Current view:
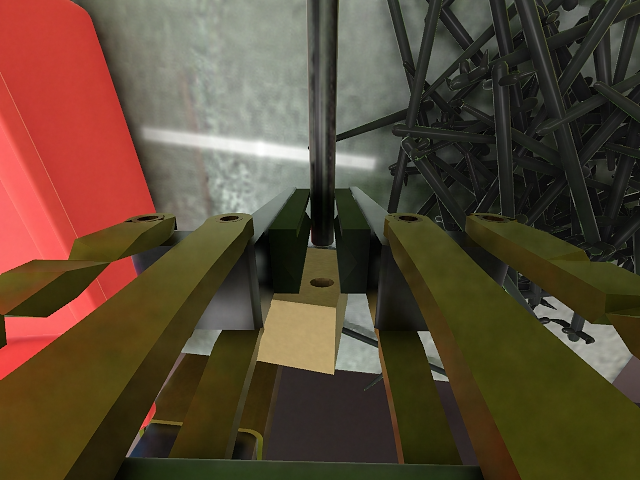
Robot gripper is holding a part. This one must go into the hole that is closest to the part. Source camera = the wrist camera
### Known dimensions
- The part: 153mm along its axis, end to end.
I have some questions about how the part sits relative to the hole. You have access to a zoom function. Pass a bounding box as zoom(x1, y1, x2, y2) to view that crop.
zoom(240, 160, 420, 340)
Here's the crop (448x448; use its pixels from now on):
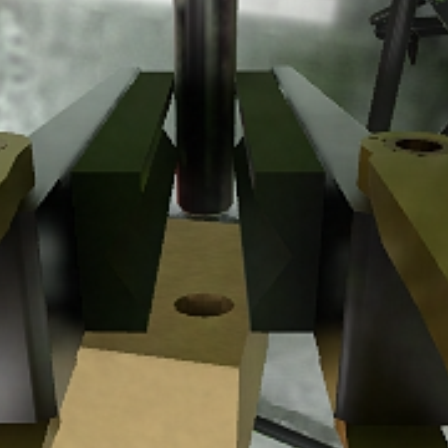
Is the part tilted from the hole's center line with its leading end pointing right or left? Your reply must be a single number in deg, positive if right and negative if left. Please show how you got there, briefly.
Leading end at (205, 209)
30 mm back along its center line: (205, 75)
If it were straight, that would be at (206, 73)
The difference has a component of 0.7 px left
At about 4.88 px/mm, that's 0.7 / 4.88 = 0.1 mm
Its rear end leans asin(0.1 / 30) = 0° that way
=> 0
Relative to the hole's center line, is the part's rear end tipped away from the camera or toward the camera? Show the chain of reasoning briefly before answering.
If it were straight, the part would be seen about 68° from end-on
It's seen about 65° from end-on
Its rear end leans 68 - 65 = 3° toward the camera, so its leading end points away from the camera
=> Toward
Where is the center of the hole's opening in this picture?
(204, 304)
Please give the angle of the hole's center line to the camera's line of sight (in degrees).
60 degrees
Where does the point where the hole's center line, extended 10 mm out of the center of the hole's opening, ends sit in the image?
(204, 267)
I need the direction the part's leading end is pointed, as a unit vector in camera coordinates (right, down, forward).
[0.00, 0.91, 0.41]
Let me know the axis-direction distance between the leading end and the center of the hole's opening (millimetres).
25.3 mm
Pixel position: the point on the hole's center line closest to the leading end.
(204, 206)
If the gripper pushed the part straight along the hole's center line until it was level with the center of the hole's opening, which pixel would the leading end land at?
(204, 308)
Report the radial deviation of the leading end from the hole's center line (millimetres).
1.5 mm
